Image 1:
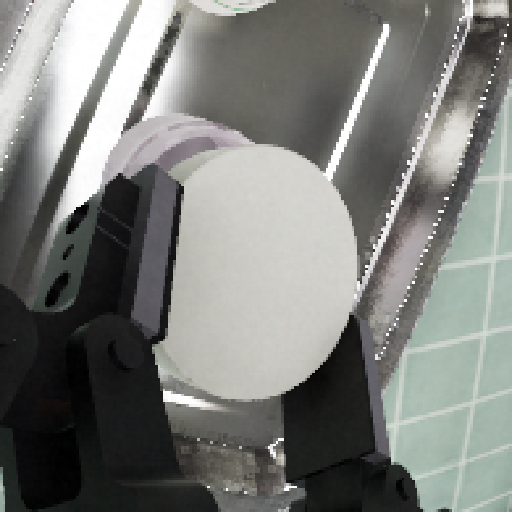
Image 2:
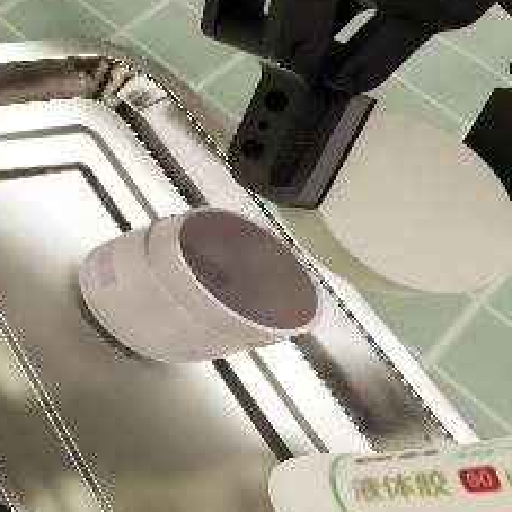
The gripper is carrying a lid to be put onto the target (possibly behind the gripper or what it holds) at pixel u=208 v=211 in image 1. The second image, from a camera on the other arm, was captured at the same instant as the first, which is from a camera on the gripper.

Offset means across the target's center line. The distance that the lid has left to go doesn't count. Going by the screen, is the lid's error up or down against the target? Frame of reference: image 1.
The error is down on the screen.
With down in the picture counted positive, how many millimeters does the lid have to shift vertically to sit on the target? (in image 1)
-3.7 mm
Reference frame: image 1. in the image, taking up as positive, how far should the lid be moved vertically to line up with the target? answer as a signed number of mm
+3.7 mm
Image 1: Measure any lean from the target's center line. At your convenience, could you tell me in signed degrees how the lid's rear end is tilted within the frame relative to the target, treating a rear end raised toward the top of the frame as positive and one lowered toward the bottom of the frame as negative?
+10°
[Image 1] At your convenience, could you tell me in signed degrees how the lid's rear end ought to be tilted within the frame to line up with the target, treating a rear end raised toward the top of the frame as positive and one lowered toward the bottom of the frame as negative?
-10°
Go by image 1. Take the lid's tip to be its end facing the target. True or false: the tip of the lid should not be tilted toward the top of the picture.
False
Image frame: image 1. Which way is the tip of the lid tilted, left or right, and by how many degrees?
Left, 14 degrees
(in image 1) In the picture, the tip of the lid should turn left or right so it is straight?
right
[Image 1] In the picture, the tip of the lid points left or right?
left
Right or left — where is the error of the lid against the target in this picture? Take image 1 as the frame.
Left
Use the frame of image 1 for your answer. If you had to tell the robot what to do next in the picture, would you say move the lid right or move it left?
I'd say move it right.
